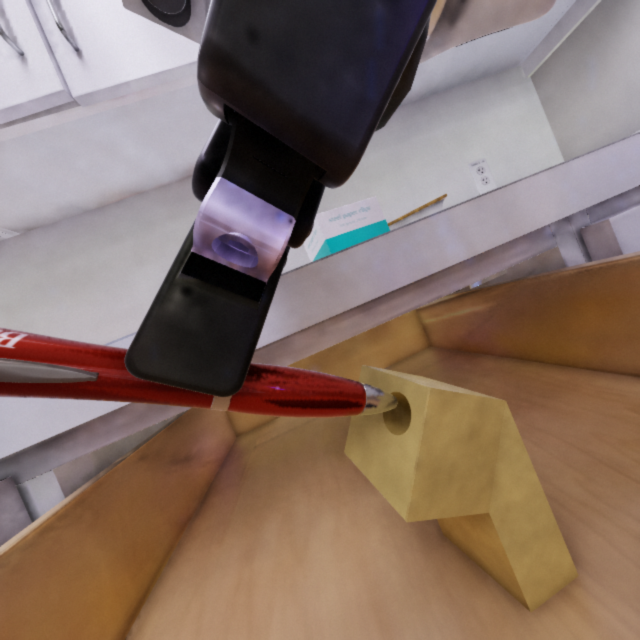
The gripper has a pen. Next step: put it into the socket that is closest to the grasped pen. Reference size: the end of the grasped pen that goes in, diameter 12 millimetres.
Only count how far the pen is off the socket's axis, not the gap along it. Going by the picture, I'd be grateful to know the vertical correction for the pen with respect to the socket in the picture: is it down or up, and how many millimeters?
Down, 3 mm
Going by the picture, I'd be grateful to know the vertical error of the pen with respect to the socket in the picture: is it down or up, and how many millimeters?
Up, 3 mm
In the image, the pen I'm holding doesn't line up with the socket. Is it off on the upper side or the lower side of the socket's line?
upper
